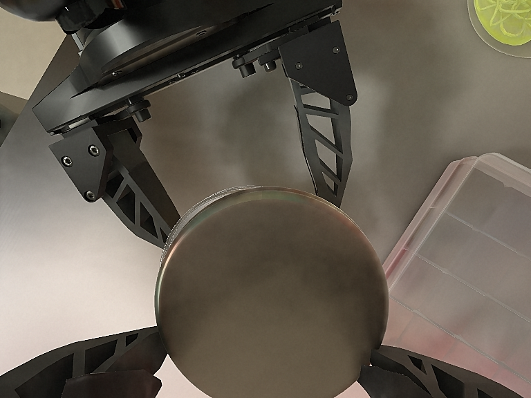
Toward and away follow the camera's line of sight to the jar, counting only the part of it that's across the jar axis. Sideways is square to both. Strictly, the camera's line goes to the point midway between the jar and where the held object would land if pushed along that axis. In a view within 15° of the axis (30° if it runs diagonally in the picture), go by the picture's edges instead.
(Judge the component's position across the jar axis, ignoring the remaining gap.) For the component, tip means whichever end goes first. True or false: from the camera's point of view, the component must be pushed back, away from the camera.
True
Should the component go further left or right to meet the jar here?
left
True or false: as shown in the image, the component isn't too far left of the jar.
True
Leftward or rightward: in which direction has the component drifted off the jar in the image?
Rightward
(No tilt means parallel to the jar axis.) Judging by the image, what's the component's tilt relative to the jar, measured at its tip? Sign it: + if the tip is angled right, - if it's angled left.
-10°
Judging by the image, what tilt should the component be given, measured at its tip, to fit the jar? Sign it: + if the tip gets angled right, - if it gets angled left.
10°
